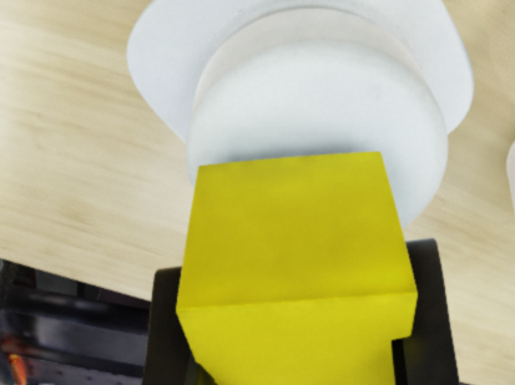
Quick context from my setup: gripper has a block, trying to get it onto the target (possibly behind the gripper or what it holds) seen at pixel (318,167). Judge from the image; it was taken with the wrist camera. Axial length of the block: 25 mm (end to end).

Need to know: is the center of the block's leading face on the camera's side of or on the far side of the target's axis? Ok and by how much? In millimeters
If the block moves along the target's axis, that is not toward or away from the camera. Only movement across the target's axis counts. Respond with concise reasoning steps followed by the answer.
Leading end at [295, 224], target at [318, 167]
Gap along the axis ≈ 4.1 mm
Pushed straight on, it lands at [295, 207]
Its miss has a component of 37.1 px away from the camera
Scale that way ≈ 5.21 px/mm
Offset = 37.1 / 5.21 = 7.1 mm
So: 7.1 mm to the far side

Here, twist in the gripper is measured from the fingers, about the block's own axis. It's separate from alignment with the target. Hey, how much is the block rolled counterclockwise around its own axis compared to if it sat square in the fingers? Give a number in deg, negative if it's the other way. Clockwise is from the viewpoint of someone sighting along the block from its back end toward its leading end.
-6

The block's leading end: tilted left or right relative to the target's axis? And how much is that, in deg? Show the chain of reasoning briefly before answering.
Leading end at [295, 224]
20 mm back along its center line: [301, 332]
If it were straight, that would be at [301, 331]
The difference has a component of 0.1 px right
At about 8.03 px/mm, that's 0.1 / 8.03 = 0.0 mm
Its back end leans asin(0.0 / 20) = 0° that way
So: 0 degrees

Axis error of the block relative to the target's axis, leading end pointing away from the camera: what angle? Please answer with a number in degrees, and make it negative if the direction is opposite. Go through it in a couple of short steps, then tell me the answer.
Leading end at [295, 224]
20 mm back along its center line: [301, 332]
If it were straight, that would be at [301, 331]
The difference has a component of 0.8 px away from the camera
At about 4.8 px/mm, that's 0.8 / 4.8 = 0.2 mm
Its back end leans asin(0.2 / 20) = 1° that way, so its leading end points towards the camera
So: -1

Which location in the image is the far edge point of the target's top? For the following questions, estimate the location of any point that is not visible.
[324, 261]

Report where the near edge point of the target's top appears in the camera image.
[310, 43]

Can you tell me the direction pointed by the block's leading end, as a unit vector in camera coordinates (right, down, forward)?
[-0.01, -0.76, 0.65]

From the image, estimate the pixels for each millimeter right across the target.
6.8
